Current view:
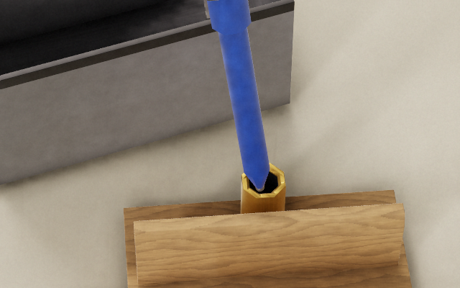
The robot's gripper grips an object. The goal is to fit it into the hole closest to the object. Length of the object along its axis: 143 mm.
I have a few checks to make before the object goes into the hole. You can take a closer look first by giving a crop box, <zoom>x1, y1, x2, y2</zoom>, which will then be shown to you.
<zoom>200, 150, 310, 260</zoom>
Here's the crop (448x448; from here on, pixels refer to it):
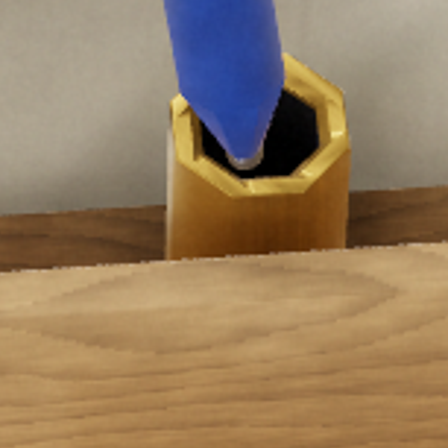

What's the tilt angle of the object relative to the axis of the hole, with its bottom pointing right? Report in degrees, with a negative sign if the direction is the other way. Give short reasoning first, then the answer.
Bottom at (247, 162)
20 mm back along its center line: (225, 35)
If it were straight, that would be at (250, 36)
The difference has a component of 25.4 px left
At about 10.73 px/mm, that's 25.4 / 10.73 = 2.4 mm
Its tail end leans asin(2.4 / 20) = 7° that way, so its bottom points right
=> +7

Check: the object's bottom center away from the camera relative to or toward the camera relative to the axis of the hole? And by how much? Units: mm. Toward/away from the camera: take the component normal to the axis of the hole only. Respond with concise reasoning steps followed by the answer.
Bottom at (247, 162), hole at (260, 124)
Gap along the axis ≈ 3.0 mm
Pushed straight in, it lands at (246, 180)
Its miss has a component of 56.6 px toward the camera
Scale that way ≈ 8.41 px/mm
Offset = 56.6 / 8.41 = 6.7 mm
=> toward, 6.7 mm

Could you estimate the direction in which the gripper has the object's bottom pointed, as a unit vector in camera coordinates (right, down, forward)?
[0.12, 0.61, 0.78]

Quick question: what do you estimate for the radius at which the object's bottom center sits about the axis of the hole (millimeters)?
6.8 mm
